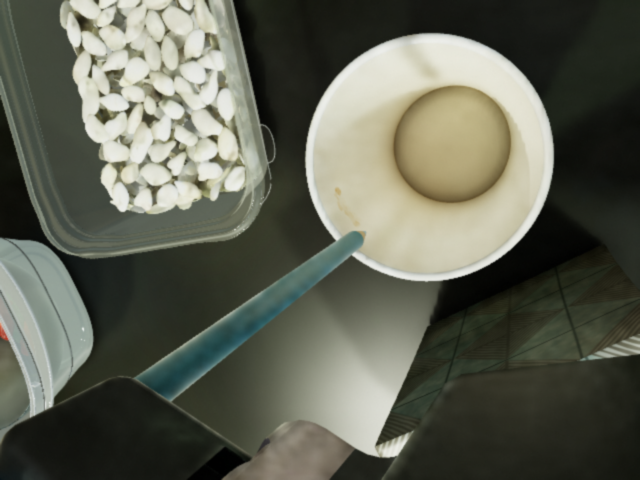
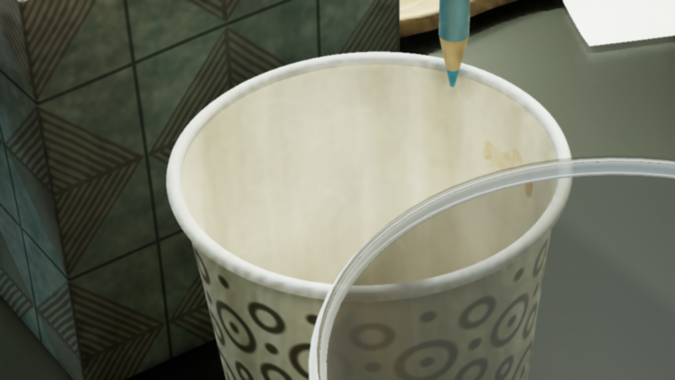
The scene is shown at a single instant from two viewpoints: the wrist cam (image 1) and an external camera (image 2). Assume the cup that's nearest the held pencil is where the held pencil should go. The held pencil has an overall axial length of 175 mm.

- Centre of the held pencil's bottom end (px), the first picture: [365, 232]
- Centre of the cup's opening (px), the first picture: [420, 163]
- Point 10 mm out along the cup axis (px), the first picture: [416, 165]
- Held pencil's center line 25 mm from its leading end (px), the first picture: [345, 246]
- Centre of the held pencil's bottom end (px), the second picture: [452, 86]
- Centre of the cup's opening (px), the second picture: [368, 161]
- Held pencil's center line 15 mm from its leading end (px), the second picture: [453, 31]
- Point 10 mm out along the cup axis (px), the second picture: [367, 124]
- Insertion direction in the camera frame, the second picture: [0.04, 0.79, 0.61]
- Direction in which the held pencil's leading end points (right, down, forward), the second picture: [0.01, 0.80, 0.60]
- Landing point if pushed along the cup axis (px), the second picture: [452, 89]
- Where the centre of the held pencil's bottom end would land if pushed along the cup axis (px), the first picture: [365, 231]
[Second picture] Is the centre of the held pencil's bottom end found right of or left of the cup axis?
Right
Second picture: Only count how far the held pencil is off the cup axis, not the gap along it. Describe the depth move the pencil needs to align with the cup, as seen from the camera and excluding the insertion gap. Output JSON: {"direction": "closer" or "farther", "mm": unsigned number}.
{"direction": "closer", "mm": 27.5}
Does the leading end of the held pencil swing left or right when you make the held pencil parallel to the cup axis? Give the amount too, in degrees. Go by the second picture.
1° right
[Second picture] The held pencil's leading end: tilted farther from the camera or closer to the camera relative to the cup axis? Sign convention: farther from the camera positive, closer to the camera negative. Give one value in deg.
0
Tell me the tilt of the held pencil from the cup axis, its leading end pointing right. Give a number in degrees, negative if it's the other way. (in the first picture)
1
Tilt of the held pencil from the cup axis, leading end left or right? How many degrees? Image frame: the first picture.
1° right
